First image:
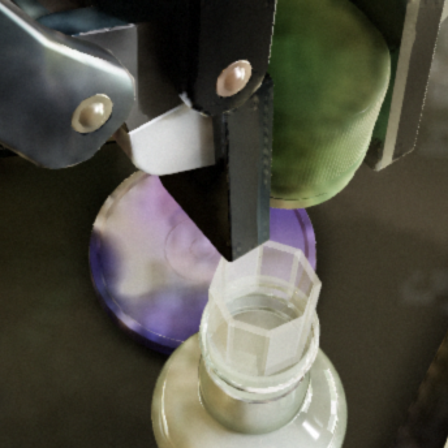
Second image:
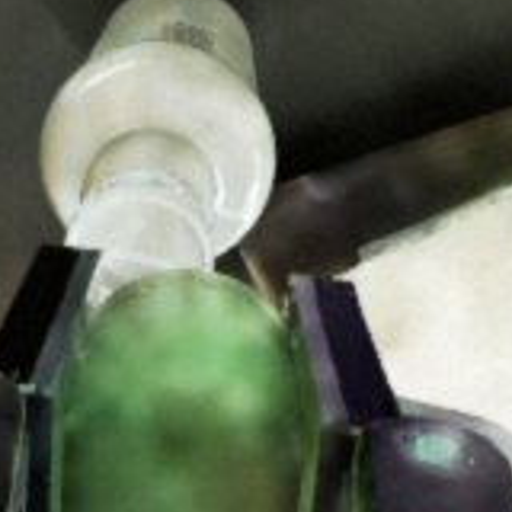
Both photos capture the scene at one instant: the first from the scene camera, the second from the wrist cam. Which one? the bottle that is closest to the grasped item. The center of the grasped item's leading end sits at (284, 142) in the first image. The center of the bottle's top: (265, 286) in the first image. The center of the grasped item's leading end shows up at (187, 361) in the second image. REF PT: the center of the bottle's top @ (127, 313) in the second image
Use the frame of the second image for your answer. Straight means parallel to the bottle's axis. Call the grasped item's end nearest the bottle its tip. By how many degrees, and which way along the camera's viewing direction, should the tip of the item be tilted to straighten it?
4° away from the camera
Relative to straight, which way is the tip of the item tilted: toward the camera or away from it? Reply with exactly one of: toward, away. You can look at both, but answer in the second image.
toward
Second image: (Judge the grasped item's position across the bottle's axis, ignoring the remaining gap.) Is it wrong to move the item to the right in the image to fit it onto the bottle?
Yes
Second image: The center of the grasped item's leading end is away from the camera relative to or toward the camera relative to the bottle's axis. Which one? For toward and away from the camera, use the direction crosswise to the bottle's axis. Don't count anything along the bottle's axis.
toward
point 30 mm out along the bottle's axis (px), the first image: (276, 197)
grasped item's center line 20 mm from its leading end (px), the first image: (301, 66)
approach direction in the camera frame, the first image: [0.01, 0.43, 0.90]
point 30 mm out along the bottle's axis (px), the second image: (105, 433)
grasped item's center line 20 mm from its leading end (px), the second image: (177, 479)
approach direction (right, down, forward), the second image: [0.08, -0.37, 0.93]
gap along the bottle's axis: 27 mm
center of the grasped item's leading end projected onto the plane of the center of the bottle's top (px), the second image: (193, 261)
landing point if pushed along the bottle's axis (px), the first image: (273, 228)
